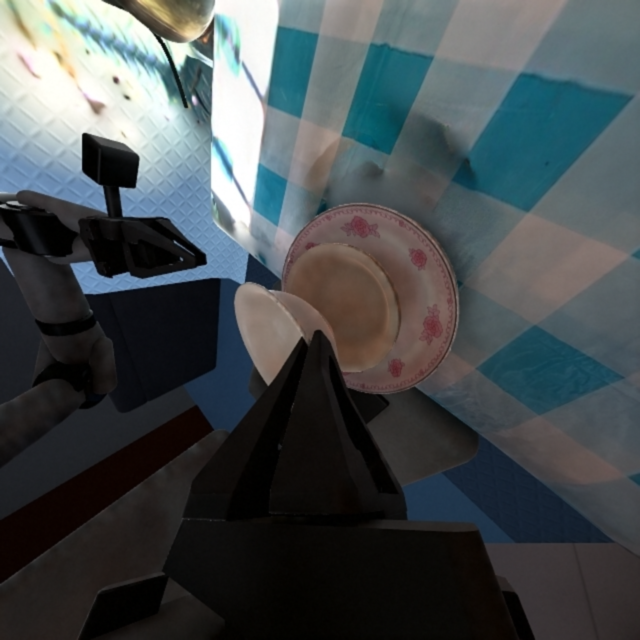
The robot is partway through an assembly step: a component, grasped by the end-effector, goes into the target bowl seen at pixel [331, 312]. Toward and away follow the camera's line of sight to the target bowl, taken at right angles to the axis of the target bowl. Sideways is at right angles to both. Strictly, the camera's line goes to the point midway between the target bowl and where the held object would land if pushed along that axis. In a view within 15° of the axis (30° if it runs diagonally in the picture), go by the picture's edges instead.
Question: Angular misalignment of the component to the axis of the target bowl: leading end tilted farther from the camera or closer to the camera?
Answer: Closer
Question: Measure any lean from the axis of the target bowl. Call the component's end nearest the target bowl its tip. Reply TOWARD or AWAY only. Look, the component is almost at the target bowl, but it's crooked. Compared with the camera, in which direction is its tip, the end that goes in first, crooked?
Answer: TOWARD
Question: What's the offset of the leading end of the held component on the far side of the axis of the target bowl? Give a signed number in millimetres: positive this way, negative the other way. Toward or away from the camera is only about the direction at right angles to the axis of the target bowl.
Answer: 15.6
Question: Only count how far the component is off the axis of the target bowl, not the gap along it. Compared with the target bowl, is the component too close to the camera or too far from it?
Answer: Too far
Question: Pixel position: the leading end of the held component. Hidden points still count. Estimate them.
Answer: (315, 332)
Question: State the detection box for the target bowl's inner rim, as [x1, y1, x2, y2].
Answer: [288, 248, 393, 367]
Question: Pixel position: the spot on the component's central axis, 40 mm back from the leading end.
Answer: (277, 355)
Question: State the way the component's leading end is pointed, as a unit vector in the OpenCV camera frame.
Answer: [0.71, -0.40, 0.58]
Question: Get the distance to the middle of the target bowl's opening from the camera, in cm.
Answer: 17.6 cm
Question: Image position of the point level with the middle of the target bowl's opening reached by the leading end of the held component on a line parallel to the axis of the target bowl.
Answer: (324, 326)
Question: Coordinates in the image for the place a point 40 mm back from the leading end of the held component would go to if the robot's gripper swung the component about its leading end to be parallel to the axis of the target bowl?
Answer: (280, 352)
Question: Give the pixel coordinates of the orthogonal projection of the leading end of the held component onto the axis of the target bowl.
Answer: (322, 317)
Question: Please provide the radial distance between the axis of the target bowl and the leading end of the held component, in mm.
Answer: 17.7 mm
